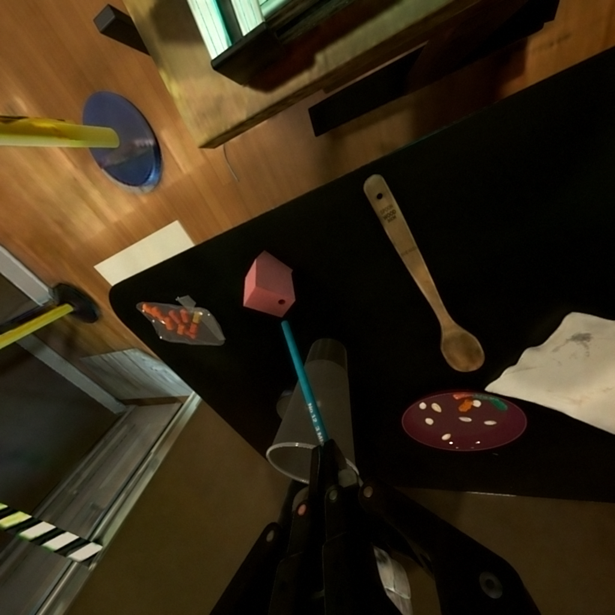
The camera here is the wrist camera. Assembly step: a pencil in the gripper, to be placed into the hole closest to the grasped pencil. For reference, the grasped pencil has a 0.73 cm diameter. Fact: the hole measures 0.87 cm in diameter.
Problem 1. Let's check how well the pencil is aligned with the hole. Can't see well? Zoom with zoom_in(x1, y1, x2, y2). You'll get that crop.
zoom_in(220, 280, 320, 380)
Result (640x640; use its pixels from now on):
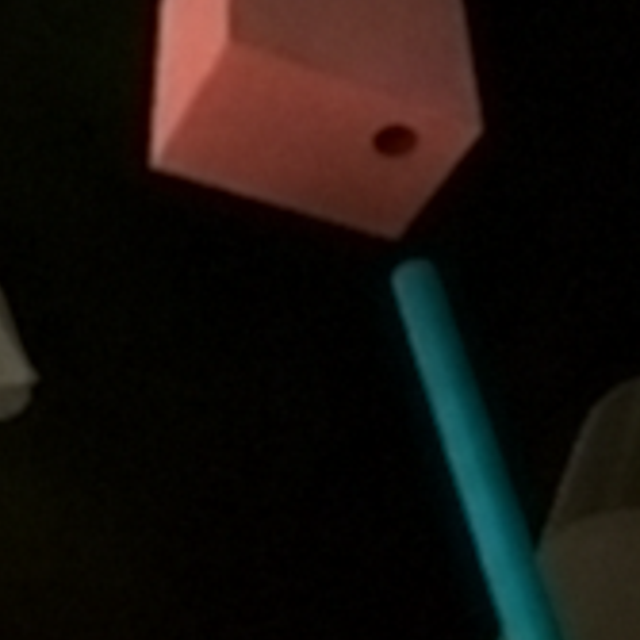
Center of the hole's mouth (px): [395, 141]
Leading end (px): [413, 272]
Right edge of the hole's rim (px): [419, 138]
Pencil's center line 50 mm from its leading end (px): [501, 533]
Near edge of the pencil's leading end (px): [412, 258]
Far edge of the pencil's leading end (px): [414, 285]
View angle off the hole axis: 45°
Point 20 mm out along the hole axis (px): [403, 222]
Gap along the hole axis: 30.0 mm
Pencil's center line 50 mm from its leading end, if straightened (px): [440, 540]
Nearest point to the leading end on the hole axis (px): [407, 267]
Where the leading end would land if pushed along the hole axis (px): [400, 146]

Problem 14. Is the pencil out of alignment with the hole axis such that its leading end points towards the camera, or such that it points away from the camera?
Towards

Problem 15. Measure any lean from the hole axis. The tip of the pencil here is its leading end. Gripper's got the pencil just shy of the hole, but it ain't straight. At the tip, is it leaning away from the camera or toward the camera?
Toward

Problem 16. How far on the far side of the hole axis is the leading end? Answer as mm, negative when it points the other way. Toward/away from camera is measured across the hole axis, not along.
1.4

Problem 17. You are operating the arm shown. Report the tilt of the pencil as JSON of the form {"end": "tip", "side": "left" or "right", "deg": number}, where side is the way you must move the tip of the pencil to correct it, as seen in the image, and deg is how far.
{"end": "tip", "side": "right", "deg": 10}

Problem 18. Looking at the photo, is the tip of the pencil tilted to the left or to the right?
To the left.
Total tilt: 10°
